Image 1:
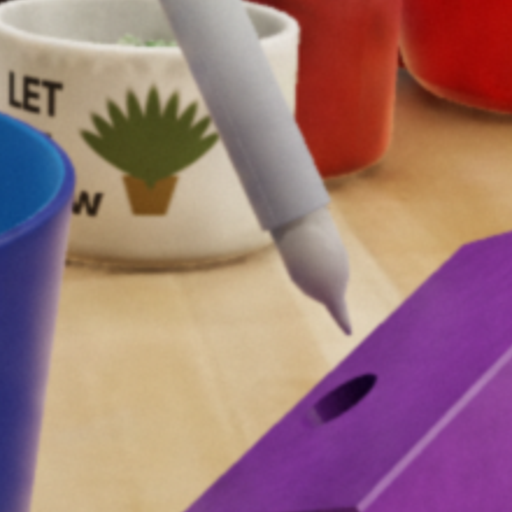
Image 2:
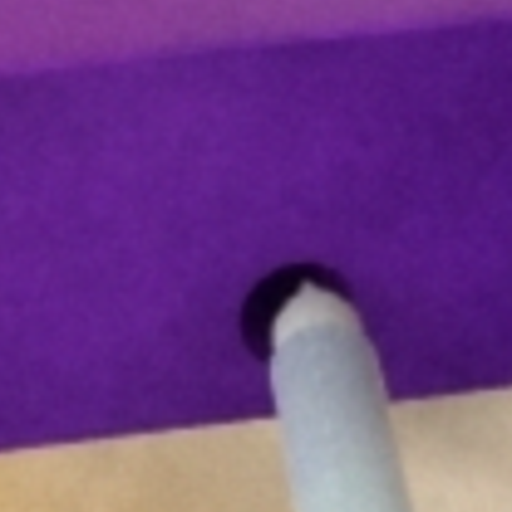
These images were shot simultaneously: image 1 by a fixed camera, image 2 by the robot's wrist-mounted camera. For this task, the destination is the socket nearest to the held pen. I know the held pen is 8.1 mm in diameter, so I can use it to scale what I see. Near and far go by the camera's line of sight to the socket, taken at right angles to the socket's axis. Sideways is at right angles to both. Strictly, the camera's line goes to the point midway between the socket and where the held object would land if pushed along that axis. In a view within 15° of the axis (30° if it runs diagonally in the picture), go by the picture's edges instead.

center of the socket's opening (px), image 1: (338, 400)
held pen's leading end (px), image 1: (349, 334)
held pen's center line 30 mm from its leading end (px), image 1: (235, 79)
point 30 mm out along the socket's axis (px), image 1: (187, 180)
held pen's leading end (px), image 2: (306, 283)
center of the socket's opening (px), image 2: (297, 315)
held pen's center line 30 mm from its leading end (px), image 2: (347, 479)
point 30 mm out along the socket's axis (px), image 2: (416, 503)
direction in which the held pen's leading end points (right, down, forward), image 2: [0.03, -0.48, 0.88]
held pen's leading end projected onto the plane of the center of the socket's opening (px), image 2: (281, 245)
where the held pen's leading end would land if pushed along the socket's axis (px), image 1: (383, 385)
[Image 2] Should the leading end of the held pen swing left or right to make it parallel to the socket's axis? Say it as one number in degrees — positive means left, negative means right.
+10
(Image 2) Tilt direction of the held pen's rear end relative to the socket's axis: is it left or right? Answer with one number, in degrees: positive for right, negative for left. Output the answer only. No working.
-10
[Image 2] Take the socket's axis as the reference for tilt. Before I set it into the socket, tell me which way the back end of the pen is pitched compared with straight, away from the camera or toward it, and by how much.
Toward the camera by 6°
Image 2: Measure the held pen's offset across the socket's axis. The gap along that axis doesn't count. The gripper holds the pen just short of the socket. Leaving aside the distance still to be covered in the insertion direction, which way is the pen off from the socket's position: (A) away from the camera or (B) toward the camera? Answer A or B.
B
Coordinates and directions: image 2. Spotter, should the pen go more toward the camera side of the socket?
No
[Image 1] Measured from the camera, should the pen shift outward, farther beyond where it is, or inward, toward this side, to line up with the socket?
Outward
